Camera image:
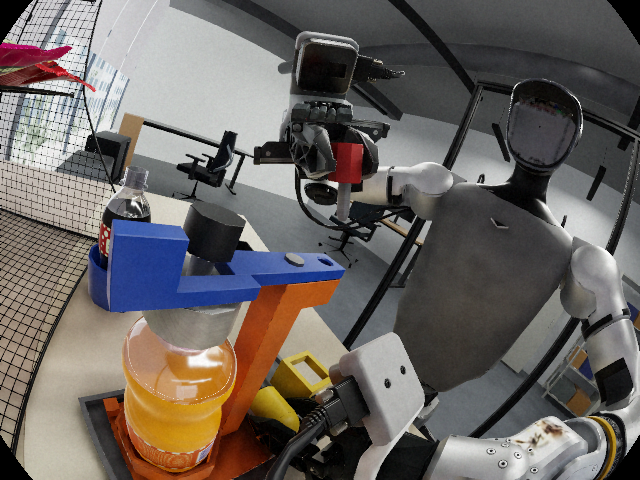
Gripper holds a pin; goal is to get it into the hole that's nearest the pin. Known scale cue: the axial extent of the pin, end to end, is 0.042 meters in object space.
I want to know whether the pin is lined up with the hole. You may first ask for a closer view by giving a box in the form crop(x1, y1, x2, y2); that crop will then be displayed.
crop(250, 140, 410, 300)
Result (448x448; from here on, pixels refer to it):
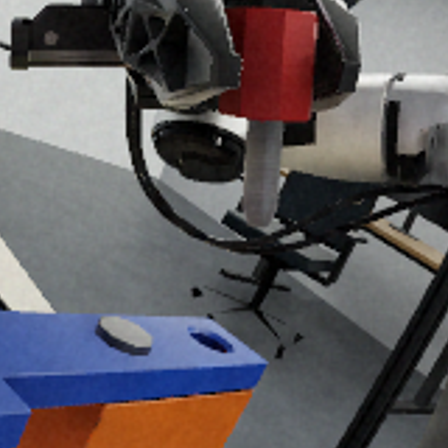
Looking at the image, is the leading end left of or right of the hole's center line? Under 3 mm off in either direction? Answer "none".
none
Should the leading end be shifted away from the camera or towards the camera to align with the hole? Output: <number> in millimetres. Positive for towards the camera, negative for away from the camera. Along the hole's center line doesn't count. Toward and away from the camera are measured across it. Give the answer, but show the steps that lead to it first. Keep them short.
Leading end at x=258, y=226, hole at x=210, y=339
Gap along the axis ≈ 24.4 mm
Pushed straight in, it lands at x=205, y=331
Its miss has a component of 5.1 px away from the camera
Scale that way ≈ 1.54 px/mm
Offset = 5.1 / 1.54 = 3.3 mm
Final answer: 3.3
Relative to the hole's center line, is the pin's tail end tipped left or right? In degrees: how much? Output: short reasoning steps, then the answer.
Leading end at x=258, y=226
30 mm back along its center line: x=268, y=73
If it were straight, that would be at x=325, y=89
The difference has a component of 57.6 px left
At about 5.23 px/mm, that's 57.6 / 5.23 = 11.0 mm
Its tail end leans asin(11.0 / 30) = 22° that way, so its leading end points right
Final answer: Left, 22°
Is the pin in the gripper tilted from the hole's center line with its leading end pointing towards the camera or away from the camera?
Away
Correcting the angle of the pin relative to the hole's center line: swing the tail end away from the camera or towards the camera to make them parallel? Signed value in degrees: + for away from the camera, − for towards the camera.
5
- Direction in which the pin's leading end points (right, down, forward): [-0.05, 0.95, 0.30]
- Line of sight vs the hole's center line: 72°
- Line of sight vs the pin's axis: 77°
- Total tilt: 22°
